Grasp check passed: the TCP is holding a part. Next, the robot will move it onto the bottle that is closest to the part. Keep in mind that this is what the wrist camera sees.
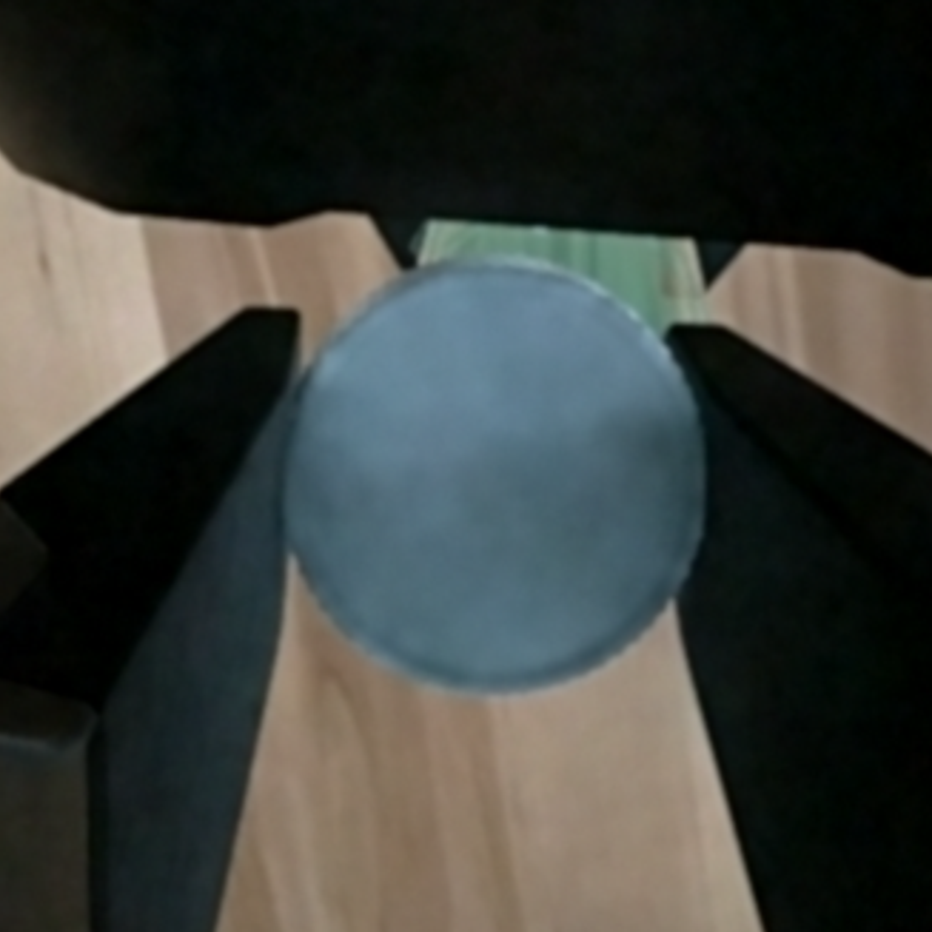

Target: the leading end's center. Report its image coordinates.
(488, 455)
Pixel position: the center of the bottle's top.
(556, 351)
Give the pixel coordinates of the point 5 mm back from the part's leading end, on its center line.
(494, 476)
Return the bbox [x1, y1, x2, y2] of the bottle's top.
[403, 204, 713, 491]
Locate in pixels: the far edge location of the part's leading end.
(484, 660)
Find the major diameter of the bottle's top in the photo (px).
314 px
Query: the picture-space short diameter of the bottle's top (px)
287 px
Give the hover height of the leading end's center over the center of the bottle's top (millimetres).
14.1 mm
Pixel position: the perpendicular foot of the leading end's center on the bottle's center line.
(556, 443)
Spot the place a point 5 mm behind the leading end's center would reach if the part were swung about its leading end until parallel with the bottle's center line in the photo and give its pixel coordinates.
(485, 494)
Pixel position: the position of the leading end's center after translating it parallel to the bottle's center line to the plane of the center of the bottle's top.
(496, 363)
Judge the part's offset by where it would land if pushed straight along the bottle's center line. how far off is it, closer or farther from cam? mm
farther, 1.2 mm
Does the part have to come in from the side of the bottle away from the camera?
Yes
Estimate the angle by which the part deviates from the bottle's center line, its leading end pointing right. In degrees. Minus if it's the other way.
-6
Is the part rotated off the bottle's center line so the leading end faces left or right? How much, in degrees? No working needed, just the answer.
left, 6°
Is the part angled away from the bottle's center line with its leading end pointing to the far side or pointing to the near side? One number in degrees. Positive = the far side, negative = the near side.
14
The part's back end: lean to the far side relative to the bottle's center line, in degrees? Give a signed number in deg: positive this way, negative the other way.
-14
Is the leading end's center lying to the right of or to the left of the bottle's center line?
left
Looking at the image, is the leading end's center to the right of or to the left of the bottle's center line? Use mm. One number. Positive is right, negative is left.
-4.3
